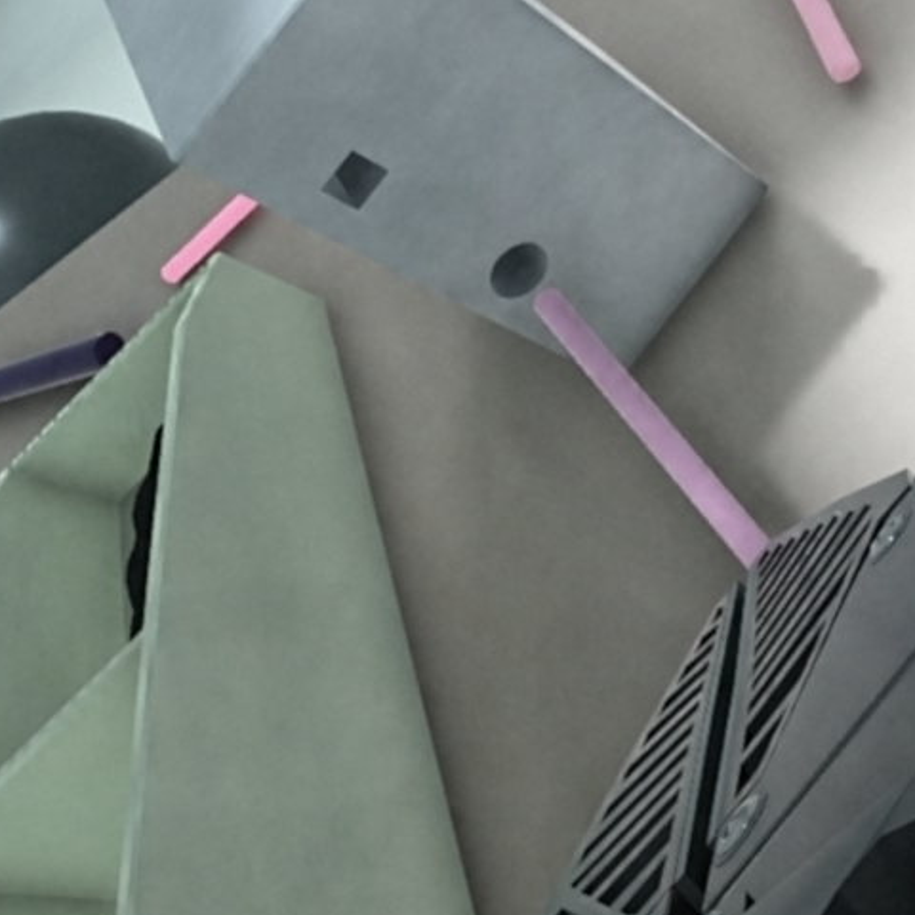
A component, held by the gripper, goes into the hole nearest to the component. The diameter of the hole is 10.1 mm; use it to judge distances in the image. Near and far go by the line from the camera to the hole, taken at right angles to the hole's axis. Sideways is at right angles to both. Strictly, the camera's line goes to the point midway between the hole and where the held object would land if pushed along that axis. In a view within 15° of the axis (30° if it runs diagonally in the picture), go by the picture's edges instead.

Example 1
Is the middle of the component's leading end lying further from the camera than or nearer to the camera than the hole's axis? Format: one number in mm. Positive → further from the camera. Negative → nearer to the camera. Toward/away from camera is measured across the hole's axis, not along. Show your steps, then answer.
Leading end at [542, 295], hole at [519, 270]
Gap along the axis ≈ 6.8 mm
Pushed straight in, it lands at [523, 271]
Its miss has a component of 3.5 px further from the camera
Scale that way ≈ 4.65 px/mm
Offset = 3.5 / 4.65 = 0.8 mm
Final answer: 0.8
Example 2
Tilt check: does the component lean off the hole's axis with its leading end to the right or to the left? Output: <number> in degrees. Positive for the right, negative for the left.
-1
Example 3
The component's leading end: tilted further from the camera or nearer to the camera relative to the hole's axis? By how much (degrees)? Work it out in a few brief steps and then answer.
If it were straight, the component would be seen about 45° from end-on
It's seen about 62° from end-on
Its back end leans 62 - 45 = 17° further from the camera, so its leading end points nearer to the camera
Final answer: 17° nearer
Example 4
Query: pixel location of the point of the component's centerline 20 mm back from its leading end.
[623, 392]
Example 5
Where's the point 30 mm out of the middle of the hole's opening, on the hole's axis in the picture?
[613, 389]
